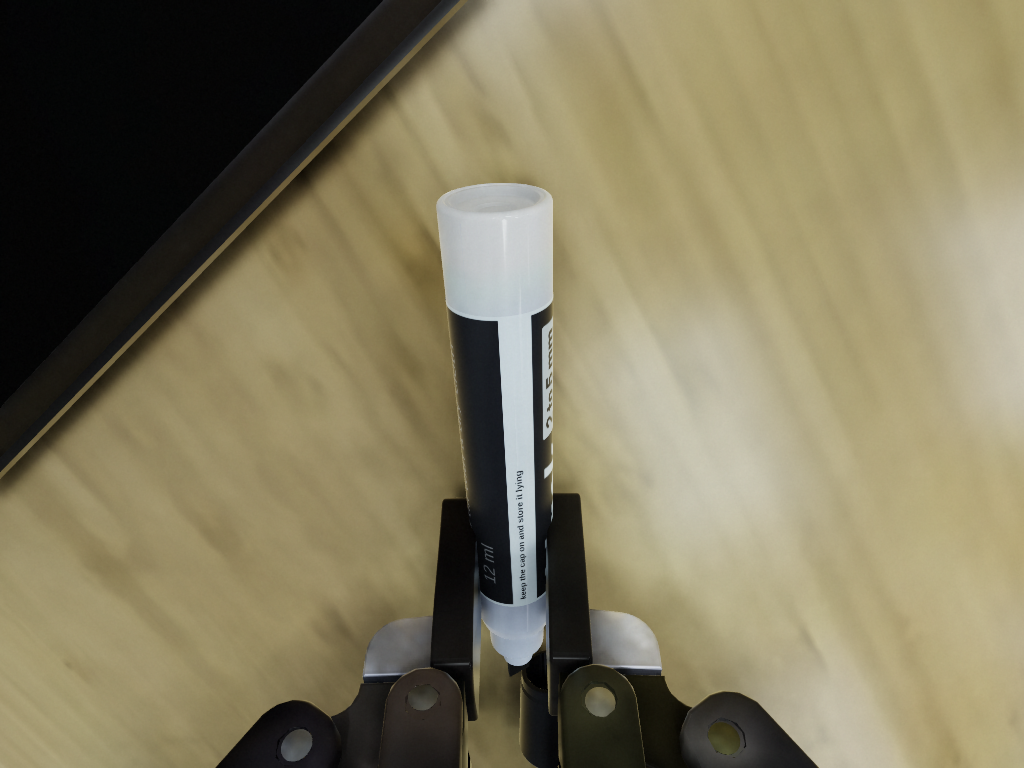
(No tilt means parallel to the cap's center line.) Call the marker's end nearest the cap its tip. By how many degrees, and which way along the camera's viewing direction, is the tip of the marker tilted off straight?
11° away from the camera
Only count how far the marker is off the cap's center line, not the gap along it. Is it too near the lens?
Yes
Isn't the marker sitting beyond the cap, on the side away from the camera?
No
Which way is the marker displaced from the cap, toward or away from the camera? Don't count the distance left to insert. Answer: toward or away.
toward
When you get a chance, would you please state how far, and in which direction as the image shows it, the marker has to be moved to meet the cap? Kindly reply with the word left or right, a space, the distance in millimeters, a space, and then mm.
right 9.0 mm
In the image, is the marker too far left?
Yes
